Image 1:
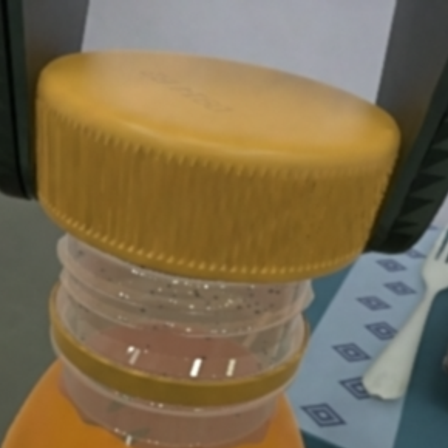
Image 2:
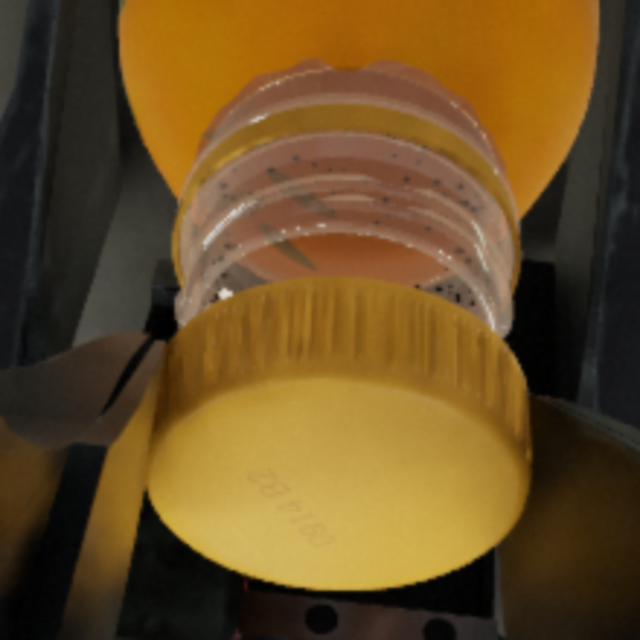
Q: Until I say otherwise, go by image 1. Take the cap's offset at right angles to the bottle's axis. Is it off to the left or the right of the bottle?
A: right
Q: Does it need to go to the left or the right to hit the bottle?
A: left
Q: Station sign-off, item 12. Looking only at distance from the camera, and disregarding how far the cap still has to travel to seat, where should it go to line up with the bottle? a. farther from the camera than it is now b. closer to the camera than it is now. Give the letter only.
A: a
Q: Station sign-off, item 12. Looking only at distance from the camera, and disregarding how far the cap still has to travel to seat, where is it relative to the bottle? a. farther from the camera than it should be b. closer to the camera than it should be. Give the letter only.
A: b
